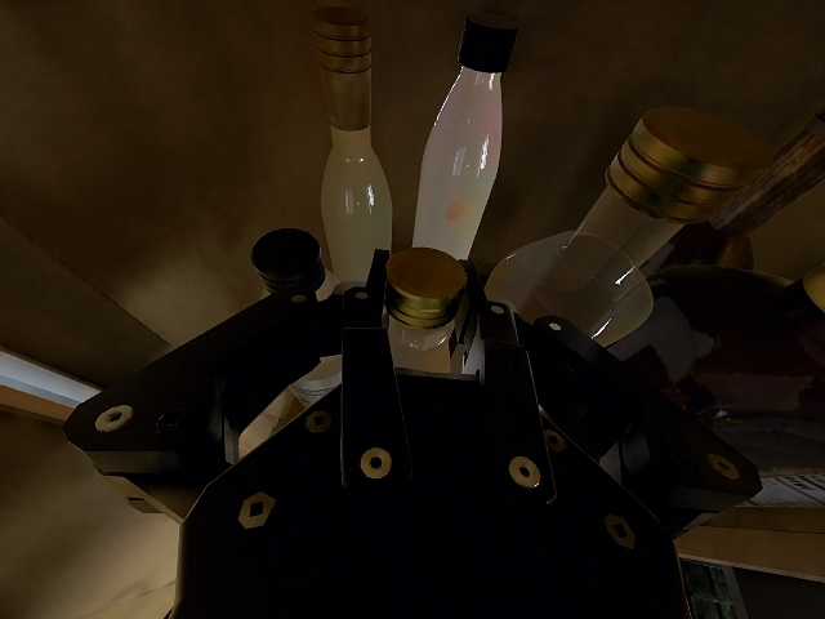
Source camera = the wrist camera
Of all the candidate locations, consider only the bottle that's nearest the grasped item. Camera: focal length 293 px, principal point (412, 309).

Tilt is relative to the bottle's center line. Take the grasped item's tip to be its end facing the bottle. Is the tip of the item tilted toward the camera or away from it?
toward
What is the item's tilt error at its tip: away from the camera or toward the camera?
The tip is off by 9° toward the camera.
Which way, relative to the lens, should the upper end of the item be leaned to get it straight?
Toward the lens
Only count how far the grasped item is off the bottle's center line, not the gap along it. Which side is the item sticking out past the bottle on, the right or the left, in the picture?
left
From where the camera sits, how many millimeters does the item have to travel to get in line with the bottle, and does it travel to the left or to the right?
2 mm, to the right
